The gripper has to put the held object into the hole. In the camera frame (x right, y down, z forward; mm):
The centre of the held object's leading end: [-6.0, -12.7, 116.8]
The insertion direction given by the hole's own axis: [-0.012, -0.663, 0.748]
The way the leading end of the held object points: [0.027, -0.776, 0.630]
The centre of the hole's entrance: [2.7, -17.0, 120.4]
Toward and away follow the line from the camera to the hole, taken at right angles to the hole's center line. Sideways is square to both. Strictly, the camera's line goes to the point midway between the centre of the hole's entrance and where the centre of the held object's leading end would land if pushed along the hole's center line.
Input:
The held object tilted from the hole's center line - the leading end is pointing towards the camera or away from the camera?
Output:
towards
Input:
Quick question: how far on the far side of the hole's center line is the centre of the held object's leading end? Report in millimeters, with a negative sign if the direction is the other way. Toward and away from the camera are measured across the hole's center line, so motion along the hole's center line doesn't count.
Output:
0.9
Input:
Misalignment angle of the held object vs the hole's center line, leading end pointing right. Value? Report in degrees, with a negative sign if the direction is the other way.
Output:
2
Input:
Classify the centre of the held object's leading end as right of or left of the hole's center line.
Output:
left
